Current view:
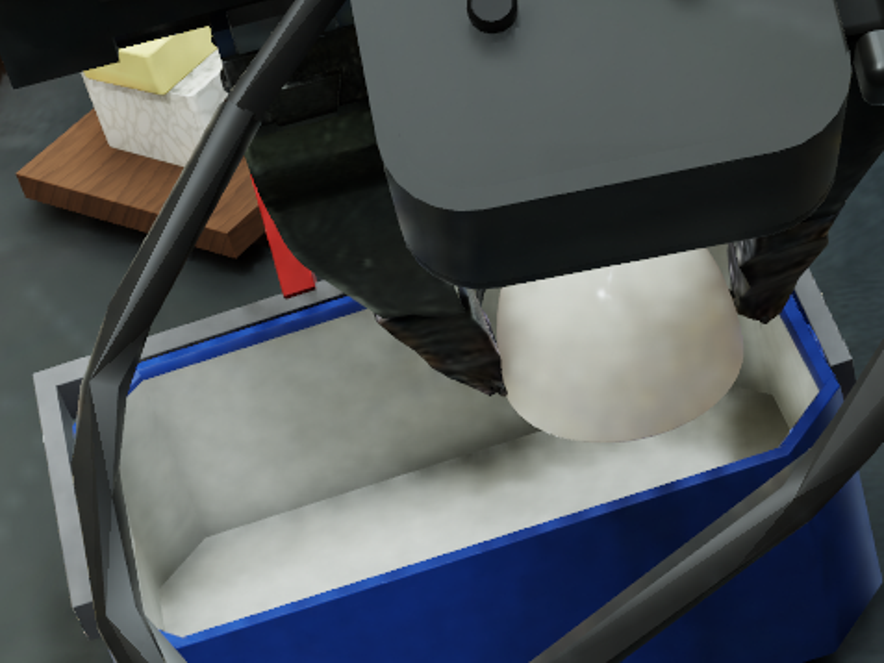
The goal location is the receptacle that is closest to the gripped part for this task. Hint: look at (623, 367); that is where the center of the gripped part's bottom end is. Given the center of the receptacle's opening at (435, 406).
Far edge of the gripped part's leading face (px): (598, 296)
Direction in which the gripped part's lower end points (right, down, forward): [0.22, 0.79, 0.57]
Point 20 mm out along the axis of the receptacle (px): (404, 312)
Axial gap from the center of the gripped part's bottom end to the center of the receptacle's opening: 3 mm
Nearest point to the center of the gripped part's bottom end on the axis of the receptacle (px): (431, 393)
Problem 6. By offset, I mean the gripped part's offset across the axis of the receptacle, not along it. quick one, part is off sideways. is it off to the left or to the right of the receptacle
to the right
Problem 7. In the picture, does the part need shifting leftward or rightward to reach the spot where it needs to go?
It needs shifting leftward.
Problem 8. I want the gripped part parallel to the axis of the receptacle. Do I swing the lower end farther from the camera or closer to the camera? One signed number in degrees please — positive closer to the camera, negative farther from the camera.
1.6
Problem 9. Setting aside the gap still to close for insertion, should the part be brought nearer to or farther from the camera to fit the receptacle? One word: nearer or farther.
farther
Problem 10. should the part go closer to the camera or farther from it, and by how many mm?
farther from the camera, 8 mm
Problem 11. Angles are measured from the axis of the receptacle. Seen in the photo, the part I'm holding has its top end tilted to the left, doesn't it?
No
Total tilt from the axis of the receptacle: 3.5 deg
